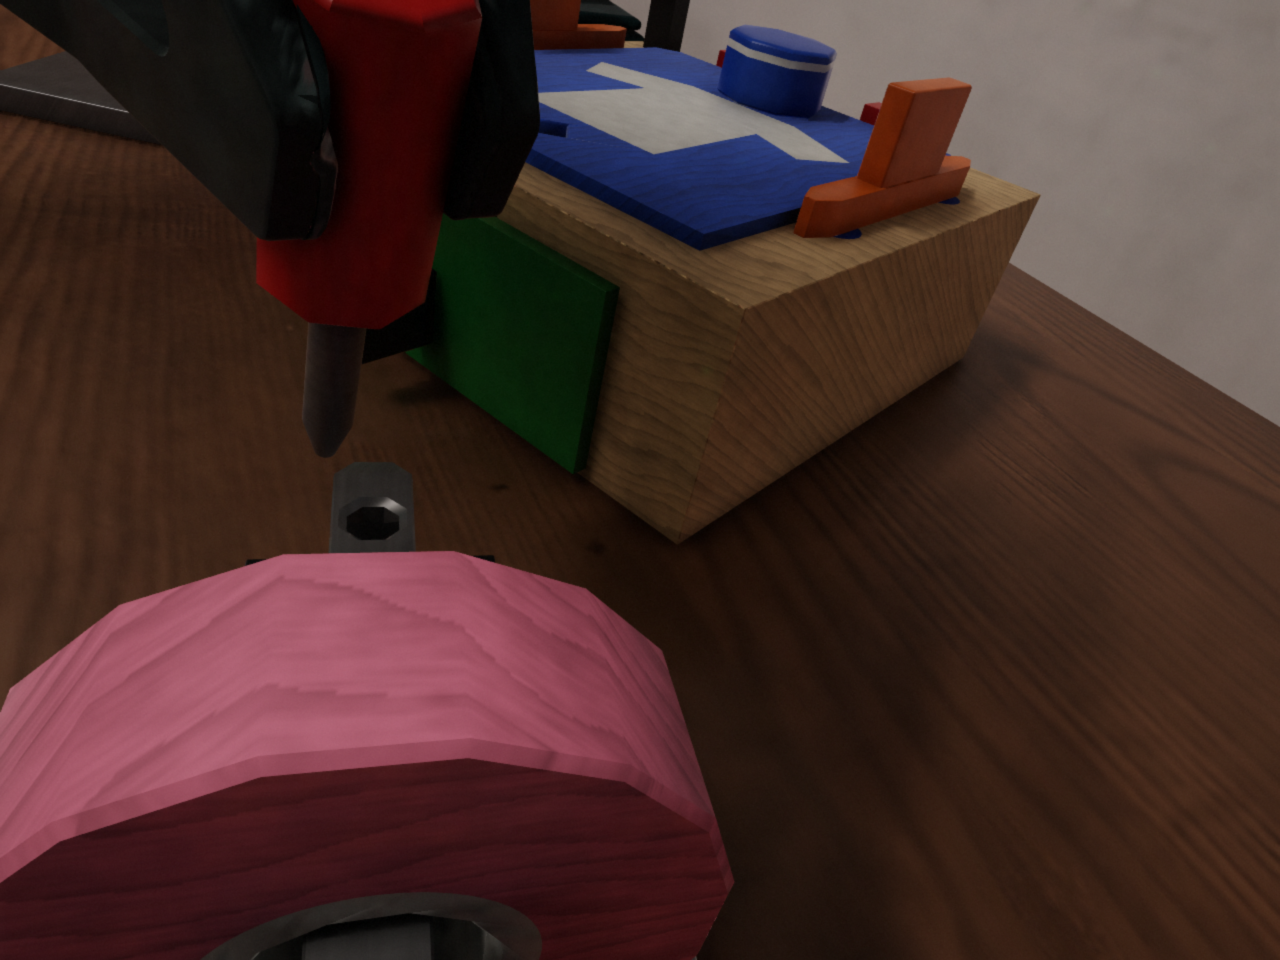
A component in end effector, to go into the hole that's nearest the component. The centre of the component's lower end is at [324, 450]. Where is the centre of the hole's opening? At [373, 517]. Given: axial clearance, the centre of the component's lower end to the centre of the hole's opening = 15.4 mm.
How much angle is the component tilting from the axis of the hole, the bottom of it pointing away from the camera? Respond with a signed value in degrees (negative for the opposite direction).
15
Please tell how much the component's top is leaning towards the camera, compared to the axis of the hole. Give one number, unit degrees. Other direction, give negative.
15
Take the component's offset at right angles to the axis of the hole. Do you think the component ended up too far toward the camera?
Yes
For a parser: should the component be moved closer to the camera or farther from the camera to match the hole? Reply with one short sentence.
It should be moved farther from the camera.
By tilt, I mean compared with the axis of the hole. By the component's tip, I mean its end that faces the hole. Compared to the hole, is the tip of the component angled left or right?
Left.
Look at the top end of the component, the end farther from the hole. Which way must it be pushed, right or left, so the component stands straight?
Left
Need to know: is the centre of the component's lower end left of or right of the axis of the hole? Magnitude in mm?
Left, 5.7 mm
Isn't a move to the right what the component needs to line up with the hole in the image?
Yes
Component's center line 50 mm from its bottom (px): [366, 50]
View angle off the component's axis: 38°
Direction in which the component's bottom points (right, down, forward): [-0.34, 0.59, 0.73]
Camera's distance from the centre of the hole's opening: 12.3 cm
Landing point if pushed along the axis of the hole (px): [328, 545]
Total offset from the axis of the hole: 7.7 mm
